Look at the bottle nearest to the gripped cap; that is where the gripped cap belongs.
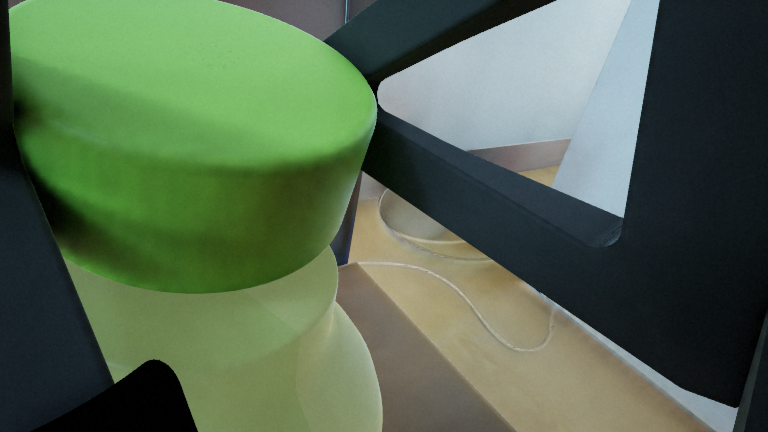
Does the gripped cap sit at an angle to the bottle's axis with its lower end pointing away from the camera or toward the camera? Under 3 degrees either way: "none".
away

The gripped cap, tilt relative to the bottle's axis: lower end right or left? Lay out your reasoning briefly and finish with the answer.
Lower end at [203, 181]
20 mm back along its center line: [211, 69]
If it were straight, that would be at [199, 59]
The difference has a component of 12.2 px right
At about 7.64 px/mm, that's 12.2 / 7.64 = 1.6 mm
Its upper end leans asin(1.6 / 20) = 5° that way, so its lower end points left
Answer: left

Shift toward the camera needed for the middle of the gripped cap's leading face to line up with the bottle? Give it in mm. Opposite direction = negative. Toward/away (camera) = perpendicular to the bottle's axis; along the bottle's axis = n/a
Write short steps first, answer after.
Lower end at [203, 181], bottle at [205, 261]
Gap along the axis ≈ 7.3 mm
Pushed straight on, it lands at [204, 217]
Its miss has a component of 43.4 px away from the camera
Scale that way ≈ 3.53 px/mm
Offset = 43.4 / 3.53 = 12.3 mm
Answer: 12.3

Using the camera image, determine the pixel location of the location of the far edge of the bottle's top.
[203, 193]

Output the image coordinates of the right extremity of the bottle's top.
[336, 252]

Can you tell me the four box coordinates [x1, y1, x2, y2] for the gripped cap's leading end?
[18, 104, 343, 297]

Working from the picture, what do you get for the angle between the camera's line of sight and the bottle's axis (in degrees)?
52 degrees

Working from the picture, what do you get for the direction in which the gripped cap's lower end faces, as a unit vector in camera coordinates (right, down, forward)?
[-0.31, 0.73, 0.61]
